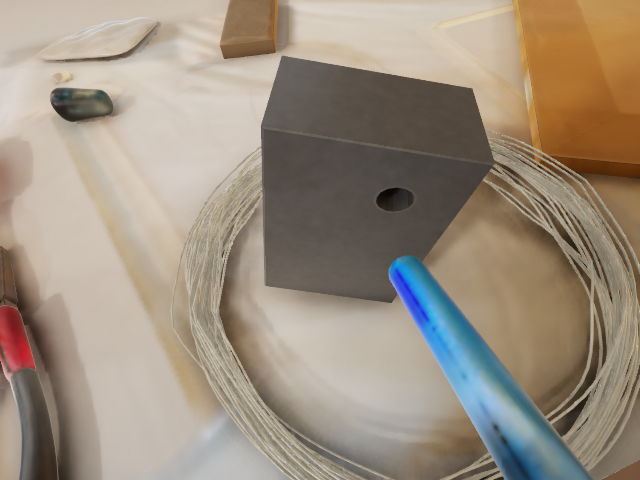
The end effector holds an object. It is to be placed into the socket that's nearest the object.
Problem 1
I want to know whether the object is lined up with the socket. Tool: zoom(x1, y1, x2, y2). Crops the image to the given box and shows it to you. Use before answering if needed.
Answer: zoom(250, 110, 570, 430)
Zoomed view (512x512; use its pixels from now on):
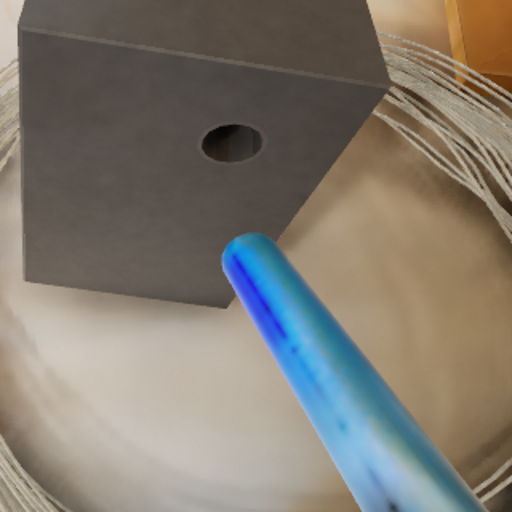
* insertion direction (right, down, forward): [0.09, -0.82, 0.57]
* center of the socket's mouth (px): [231, 144]
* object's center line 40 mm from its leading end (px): [394, 474]
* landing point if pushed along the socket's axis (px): [237, 133]
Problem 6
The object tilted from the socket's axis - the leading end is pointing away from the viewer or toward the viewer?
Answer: away
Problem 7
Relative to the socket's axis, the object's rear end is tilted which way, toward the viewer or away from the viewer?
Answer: toward
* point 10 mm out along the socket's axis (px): [234, 186]
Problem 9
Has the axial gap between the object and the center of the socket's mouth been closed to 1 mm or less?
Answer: no
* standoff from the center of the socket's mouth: 25.0 mm
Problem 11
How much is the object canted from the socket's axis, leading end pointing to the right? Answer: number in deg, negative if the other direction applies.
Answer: -18
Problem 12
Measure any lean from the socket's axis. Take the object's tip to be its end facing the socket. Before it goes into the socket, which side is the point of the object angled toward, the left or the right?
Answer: It's angled toward the left.
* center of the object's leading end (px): [244, 249]
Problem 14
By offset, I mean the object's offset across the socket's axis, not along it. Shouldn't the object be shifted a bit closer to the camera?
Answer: No
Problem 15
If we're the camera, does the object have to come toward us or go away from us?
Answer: away from us
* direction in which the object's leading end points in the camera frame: [-0.14, -0.46, 0.88]
